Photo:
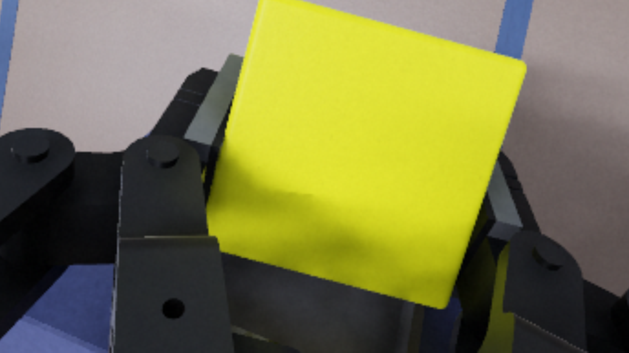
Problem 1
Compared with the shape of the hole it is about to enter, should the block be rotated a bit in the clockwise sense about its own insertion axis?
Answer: Yes
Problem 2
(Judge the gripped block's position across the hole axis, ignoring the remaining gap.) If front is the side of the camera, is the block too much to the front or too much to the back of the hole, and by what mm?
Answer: Too much to the front, 5 mm.
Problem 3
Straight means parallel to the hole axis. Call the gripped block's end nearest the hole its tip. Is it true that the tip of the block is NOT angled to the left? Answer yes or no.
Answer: no
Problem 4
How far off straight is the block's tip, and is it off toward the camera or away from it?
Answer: 21.6°, toward the camera
